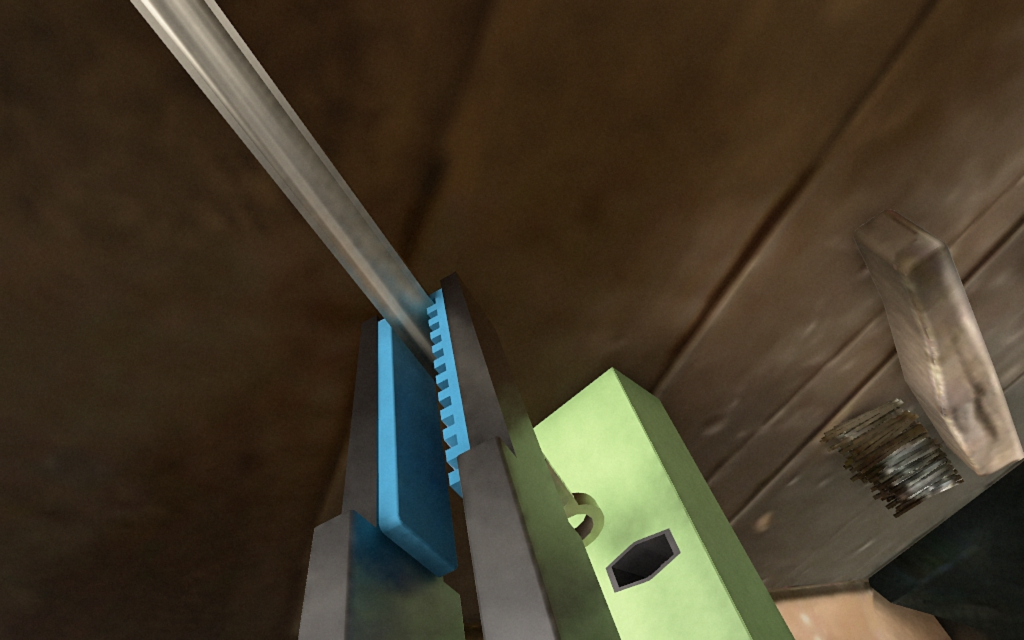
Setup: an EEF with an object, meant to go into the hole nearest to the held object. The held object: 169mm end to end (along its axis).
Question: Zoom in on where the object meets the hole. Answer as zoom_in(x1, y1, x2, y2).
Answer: zoom_in(540, 450, 730, 640)
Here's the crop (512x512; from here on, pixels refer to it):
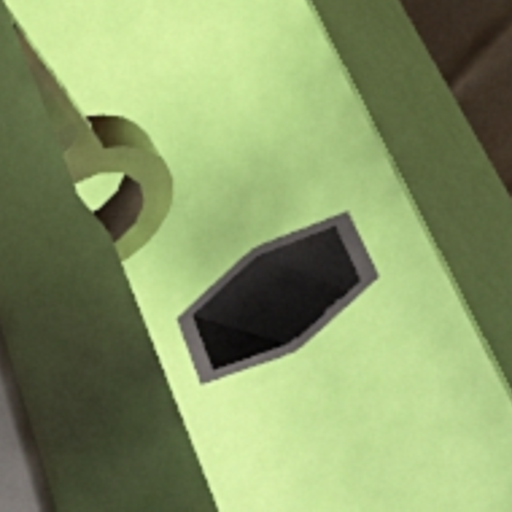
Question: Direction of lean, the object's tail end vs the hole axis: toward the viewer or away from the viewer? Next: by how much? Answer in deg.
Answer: 5° toward
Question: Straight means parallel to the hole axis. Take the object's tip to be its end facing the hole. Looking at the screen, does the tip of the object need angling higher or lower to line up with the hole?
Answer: Higher
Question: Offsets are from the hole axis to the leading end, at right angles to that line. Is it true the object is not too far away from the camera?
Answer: No
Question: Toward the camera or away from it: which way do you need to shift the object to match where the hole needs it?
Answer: Toward
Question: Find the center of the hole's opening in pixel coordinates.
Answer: (273, 298)
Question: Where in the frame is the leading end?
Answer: (119, 241)
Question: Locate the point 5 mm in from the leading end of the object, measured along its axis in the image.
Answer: (99, 215)
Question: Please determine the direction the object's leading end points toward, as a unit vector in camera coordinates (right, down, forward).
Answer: [0.46, 0.72, 0.53]
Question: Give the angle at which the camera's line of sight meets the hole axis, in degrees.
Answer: 32
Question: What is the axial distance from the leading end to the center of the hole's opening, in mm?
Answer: 17.0
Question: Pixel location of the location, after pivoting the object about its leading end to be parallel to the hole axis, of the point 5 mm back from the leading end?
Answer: (89, 231)
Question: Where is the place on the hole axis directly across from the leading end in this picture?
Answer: (181, 267)
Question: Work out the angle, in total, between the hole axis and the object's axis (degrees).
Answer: 21
